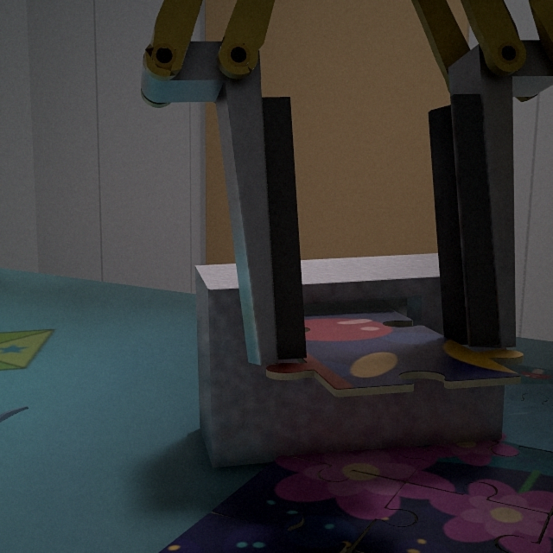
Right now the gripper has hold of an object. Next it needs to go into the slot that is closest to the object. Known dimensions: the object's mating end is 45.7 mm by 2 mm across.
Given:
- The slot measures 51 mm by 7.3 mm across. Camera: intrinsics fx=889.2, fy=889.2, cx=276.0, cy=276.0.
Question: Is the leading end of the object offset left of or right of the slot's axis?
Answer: Left
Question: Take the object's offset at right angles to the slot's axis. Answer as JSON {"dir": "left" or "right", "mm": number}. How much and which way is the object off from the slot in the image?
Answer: {"dir": "left", "mm": 2.8}
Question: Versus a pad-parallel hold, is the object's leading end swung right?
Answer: No
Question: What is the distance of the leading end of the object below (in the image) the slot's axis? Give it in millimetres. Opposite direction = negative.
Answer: 0.2
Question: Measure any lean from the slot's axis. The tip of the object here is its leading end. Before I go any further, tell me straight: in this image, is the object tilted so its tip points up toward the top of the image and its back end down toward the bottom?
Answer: No
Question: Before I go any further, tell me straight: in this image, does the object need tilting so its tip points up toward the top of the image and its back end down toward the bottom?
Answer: Yes
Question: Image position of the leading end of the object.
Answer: (327, 316)
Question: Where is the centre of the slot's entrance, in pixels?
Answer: (333, 313)
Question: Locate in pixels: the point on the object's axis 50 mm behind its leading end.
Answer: (376, 349)
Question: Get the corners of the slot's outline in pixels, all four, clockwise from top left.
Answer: (257, 307), (407, 298), (406, 319), (257, 329)
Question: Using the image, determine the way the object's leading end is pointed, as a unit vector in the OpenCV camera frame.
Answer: [-0.21, -0.14, 0.97]
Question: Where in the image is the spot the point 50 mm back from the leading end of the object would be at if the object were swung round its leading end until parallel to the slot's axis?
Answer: (374, 364)
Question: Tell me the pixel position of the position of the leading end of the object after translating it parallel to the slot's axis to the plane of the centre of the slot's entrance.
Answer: (325, 314)
